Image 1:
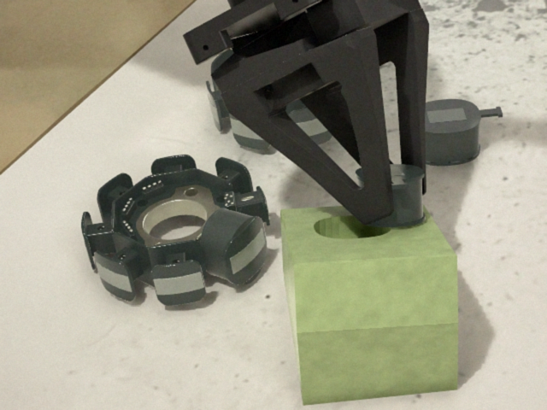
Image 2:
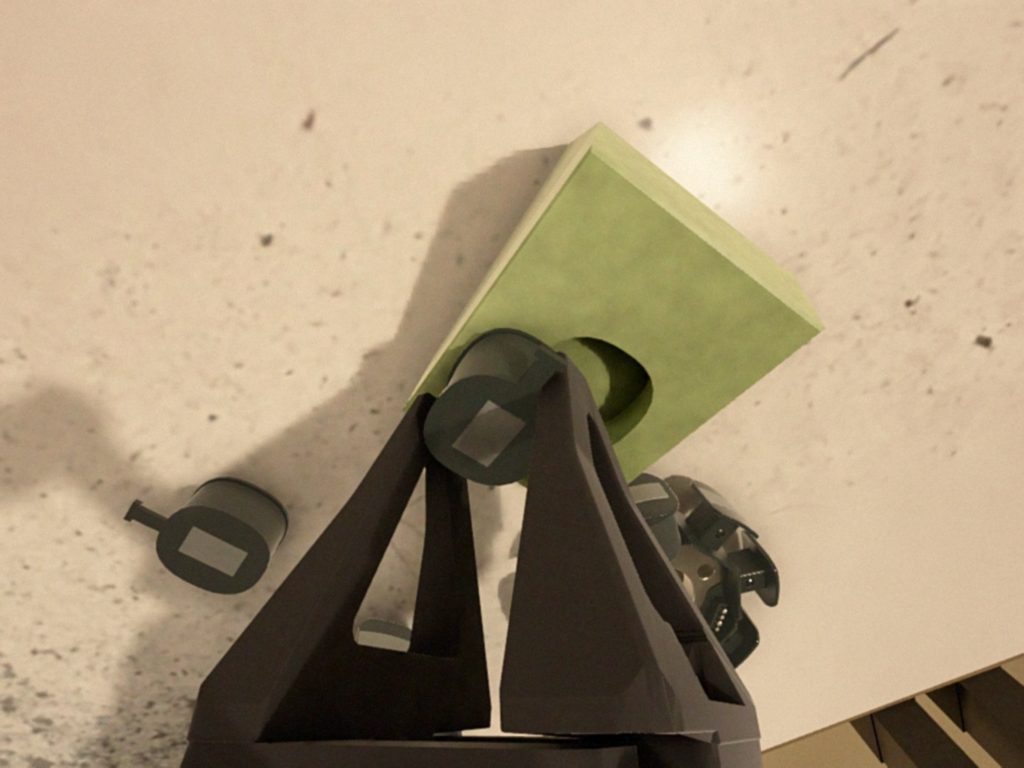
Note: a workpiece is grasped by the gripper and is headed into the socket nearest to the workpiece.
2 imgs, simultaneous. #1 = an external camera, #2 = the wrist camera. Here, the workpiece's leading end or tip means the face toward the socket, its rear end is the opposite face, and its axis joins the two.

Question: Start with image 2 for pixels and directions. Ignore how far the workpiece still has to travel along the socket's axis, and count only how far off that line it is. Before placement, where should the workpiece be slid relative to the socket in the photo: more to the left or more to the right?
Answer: It should be slid more to the right.
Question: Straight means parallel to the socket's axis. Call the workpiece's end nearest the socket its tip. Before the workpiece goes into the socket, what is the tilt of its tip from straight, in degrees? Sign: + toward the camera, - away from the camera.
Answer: +2°
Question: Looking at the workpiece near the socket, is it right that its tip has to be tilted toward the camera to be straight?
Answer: No
